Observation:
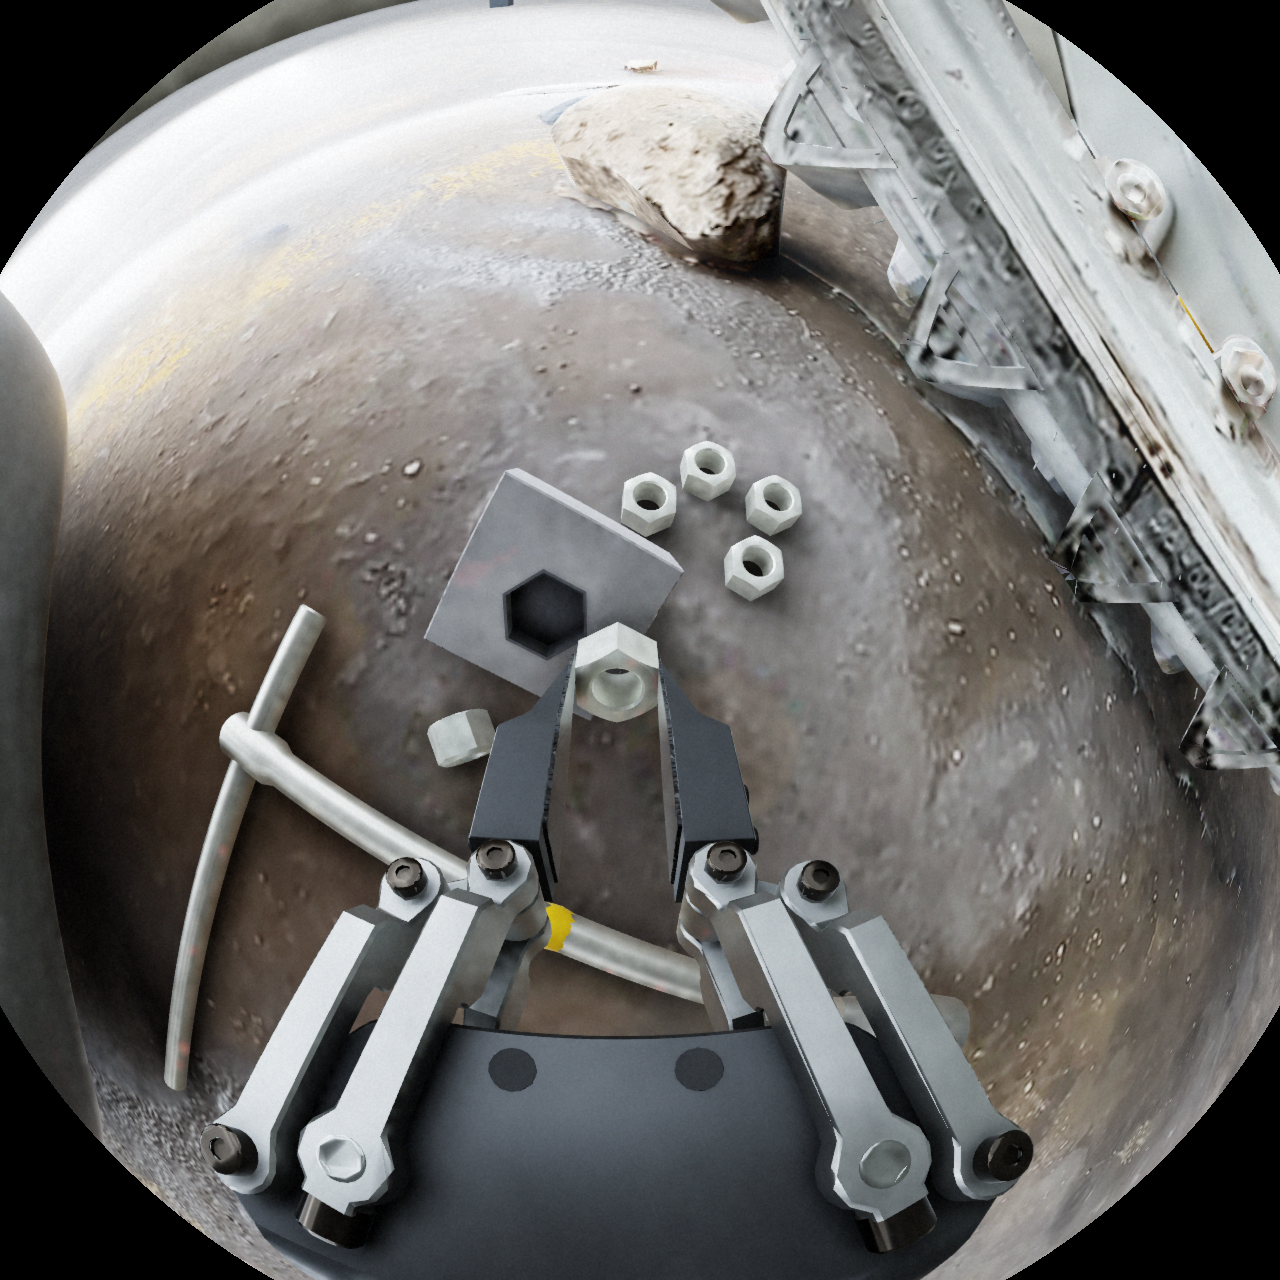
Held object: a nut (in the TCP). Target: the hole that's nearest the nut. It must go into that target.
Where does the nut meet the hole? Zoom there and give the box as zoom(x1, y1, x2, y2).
zoom(400, 450, 790, 840)
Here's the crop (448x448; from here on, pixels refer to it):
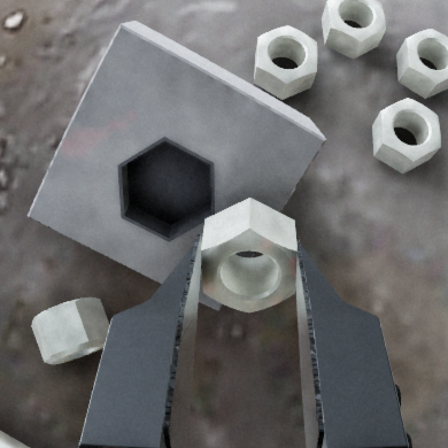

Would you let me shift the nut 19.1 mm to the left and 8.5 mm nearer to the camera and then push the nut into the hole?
No. Swing the nut's rear end 3 degrees to the right and 13 degrees nearer to the camera, pivoting on its leading end. Then make that move, and slide it straight in.
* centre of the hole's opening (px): (166, 190)
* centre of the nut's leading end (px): (249, 236)
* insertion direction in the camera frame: [-0.10, -0.36, 0.93]
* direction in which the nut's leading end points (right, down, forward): [-0.03, -0.55, 0.83]
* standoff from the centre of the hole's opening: 5.7 mm
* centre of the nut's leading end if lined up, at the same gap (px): (164, 198)
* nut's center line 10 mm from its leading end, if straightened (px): (252, 255)
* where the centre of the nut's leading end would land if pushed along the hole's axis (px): (248, 227)
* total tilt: 13 degrees
